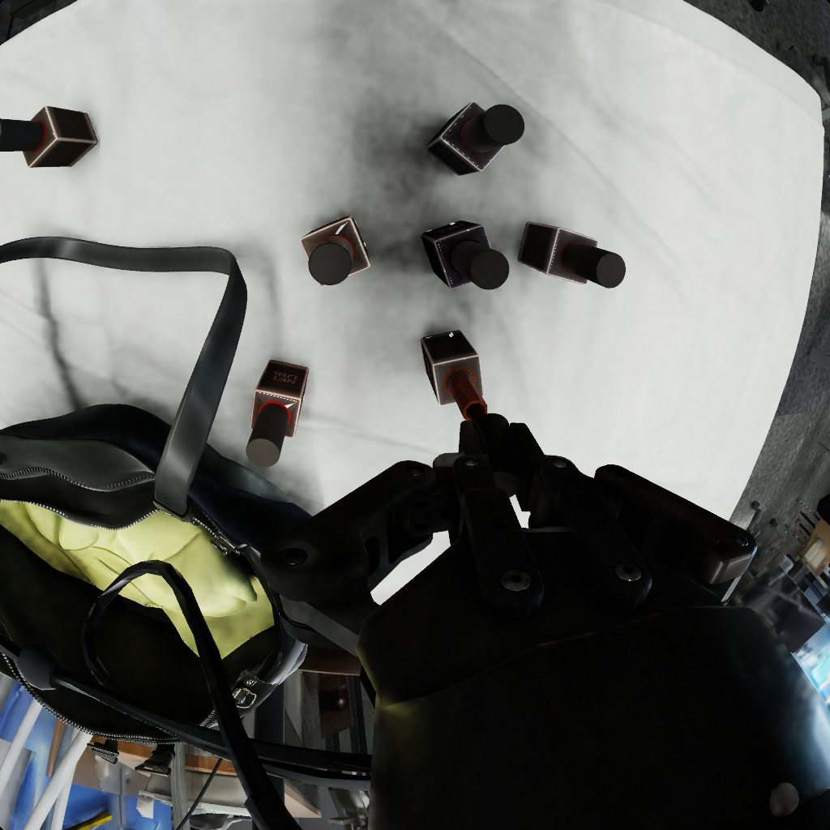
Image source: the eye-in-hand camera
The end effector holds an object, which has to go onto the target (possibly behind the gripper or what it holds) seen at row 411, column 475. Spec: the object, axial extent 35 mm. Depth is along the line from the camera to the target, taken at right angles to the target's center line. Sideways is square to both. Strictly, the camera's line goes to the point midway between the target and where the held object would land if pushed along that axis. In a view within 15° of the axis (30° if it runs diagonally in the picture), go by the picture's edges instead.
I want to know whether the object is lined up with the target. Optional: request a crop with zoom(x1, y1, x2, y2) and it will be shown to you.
zoom(440, 360, 600, 520)
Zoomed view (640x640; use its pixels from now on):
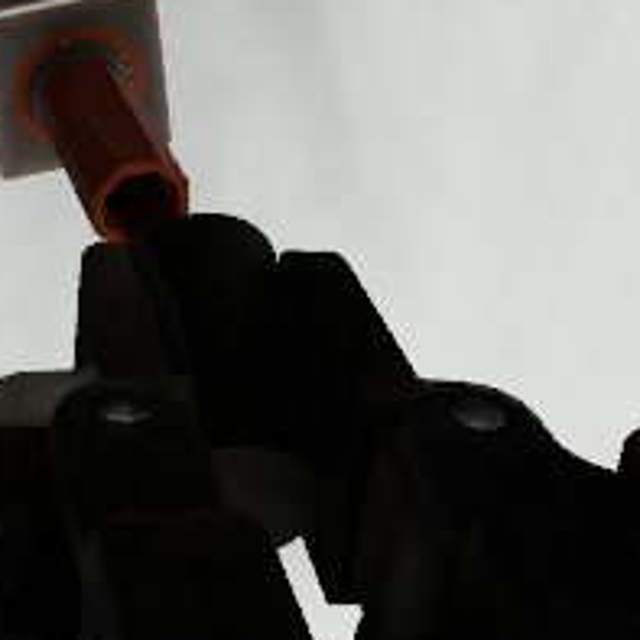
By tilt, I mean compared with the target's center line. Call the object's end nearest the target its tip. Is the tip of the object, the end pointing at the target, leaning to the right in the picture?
Yes
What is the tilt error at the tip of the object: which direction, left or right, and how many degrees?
Right, 13°
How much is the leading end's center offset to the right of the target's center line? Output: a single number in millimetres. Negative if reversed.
+2.6
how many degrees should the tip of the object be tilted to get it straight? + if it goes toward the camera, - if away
-2°
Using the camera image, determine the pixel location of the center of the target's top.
(141, 207)
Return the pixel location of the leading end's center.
(201, 270)
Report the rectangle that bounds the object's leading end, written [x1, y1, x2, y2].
[125, 210, 276, 327]
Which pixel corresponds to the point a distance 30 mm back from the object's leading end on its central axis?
(232, 469)
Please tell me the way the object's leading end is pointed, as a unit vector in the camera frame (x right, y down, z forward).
[0.04, -0.62, 0.78]
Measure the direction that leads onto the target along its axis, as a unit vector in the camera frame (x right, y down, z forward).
[-0.13, -0.50, 0.86]
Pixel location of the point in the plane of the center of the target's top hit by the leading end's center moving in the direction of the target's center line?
(162, 199)
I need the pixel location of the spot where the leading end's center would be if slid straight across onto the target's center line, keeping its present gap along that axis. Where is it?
(179, 278)
